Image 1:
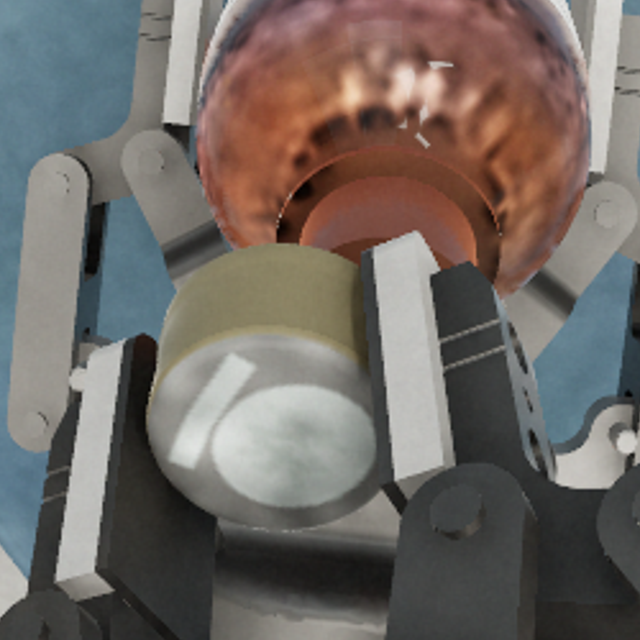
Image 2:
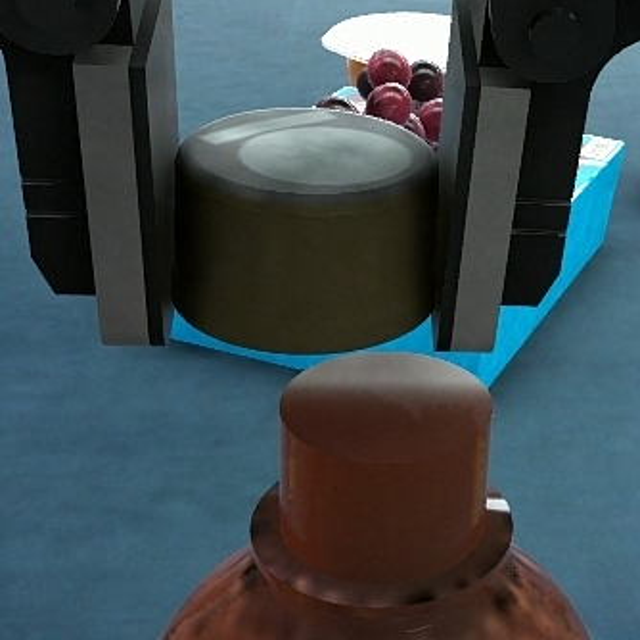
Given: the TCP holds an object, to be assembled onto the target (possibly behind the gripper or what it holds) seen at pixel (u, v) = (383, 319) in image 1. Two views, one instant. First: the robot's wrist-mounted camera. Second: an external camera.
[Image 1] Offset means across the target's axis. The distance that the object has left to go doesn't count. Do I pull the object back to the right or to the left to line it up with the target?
right
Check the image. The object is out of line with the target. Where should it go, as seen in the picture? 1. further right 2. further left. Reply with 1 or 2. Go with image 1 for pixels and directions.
1
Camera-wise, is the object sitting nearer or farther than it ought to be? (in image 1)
nearer
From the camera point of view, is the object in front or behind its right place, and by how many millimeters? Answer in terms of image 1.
In front, 1.4 mm
